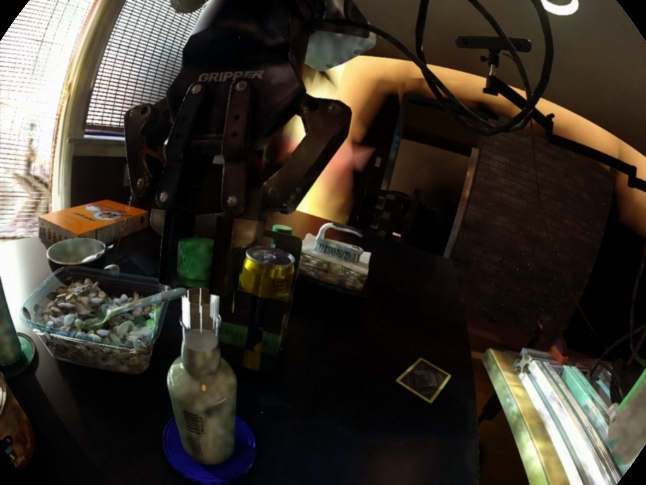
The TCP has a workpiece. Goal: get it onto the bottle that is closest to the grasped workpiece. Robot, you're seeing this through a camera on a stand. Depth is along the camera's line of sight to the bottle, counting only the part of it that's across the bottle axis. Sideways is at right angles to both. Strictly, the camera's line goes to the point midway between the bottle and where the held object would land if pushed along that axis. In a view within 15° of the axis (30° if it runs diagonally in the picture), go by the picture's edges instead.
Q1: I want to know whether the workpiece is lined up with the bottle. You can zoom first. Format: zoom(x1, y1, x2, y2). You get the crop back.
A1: zoom(140, 220, 240, 320)
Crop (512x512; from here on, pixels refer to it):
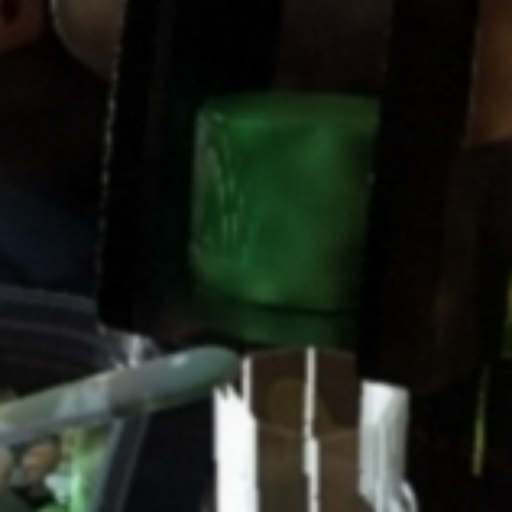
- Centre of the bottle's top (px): (312, 390)
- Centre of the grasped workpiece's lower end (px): (311, 311)
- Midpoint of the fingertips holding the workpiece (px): (300, 349)
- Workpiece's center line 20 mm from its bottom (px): (319, 118)
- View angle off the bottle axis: 60°
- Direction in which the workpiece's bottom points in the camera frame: [-0.12, 0.99, 0.11]
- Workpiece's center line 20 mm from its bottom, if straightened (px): (324, 127)
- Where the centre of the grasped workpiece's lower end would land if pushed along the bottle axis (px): (308, 387)
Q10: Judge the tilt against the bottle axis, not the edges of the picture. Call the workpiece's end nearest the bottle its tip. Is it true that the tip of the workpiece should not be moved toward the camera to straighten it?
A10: Yes
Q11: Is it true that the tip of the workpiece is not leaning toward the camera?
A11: No
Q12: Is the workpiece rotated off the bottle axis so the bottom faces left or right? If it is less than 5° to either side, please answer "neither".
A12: neither
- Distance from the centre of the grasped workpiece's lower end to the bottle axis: 1 mm
